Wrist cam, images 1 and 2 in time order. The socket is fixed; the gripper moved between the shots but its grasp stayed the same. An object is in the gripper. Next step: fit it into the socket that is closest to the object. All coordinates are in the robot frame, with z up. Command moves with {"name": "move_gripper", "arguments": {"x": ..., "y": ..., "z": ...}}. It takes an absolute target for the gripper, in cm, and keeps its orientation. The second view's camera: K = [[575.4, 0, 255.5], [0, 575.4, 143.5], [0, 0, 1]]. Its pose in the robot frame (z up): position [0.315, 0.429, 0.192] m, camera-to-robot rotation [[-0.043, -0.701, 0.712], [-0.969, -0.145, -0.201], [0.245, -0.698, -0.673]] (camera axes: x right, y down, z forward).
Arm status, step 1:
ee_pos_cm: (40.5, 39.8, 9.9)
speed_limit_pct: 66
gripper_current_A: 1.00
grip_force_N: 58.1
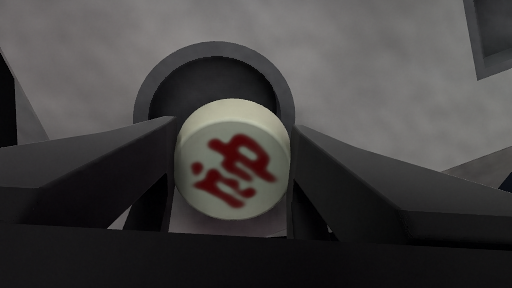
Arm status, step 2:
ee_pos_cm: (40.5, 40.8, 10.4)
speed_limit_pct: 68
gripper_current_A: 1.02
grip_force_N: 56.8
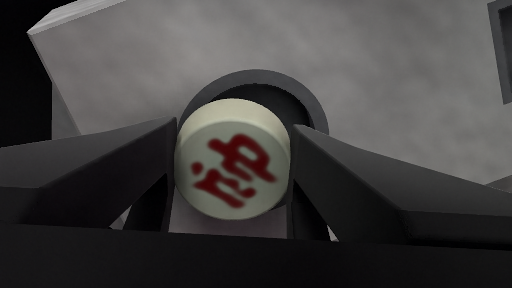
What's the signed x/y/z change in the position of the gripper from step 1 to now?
(0.0, 1.0, 0.5)
